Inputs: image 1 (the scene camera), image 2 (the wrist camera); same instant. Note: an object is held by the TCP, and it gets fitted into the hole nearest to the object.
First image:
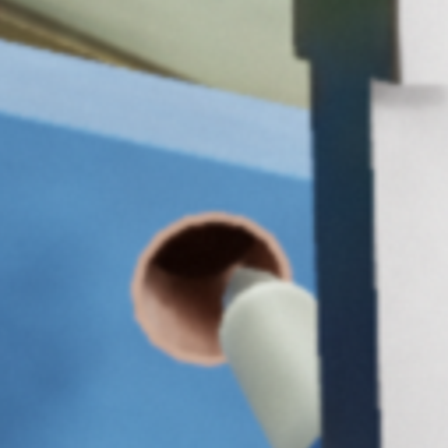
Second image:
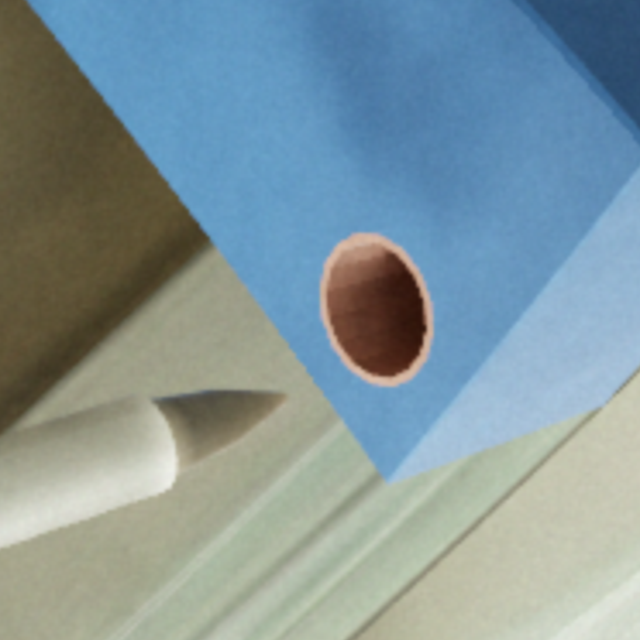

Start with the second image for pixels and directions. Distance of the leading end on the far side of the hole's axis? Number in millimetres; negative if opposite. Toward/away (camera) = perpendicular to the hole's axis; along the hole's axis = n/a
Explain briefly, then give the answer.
The second image: leading end at [285, 397], hole at [375, 310]
The first image: leading end at [238, 273], hole at [212, 289]
Let g be the gap along the axis, d the offset away from the second image's camera, and s the offset downward in the second image
s ≈ 6.2 mm
In the second image it looks 11.3 mm out along the axis: 0.71 g + 0.7 d - 0.02 s = 11.3
In the first image it looks 2.9 mm across the axis (right is positive): 0.59 d + 0.81 s = 2.9
Solving: g = 19.6 mm, d = -3.6 mm
Final answer: -3.6

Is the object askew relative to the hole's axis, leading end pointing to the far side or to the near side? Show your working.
Leading end at [285, 397]
30 mm back along its center line: [33, 481]
If it were straight, that would be at [50, 468]
The difference has a component of 23.0 px to the far side
At about 5.84 px/mm, that's 23.0 / 5.84 = 3.9 mm
Its back end leans asin(3.9 / 30) = 7° that way, so its leading end points to the near side
Final answer: Near side

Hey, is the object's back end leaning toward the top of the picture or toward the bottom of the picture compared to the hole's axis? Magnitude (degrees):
Down, 1°

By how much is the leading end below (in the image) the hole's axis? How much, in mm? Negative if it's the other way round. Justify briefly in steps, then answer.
Leading end at [285, 397], hole at [375, 310]
Gap along the axis ≈ 19.6 mm
Pushed straight in, it lands at [413, 357]
Its miss has a component of 56.7 px toward the bottom of the picture
Scale that way ≈ 9.15 px/mm
Offset = 56.7 / 9.15 = 6.2 mm
Final answer: +6.2
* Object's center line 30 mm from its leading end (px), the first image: [301, 380]
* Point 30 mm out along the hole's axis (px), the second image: [170, 366]
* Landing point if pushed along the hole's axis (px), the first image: [225, 225]

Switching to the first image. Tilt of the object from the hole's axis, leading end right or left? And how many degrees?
Left, 5°

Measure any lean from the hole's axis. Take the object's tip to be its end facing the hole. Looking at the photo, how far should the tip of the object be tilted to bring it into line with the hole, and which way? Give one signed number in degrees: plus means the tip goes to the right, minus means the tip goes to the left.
5°
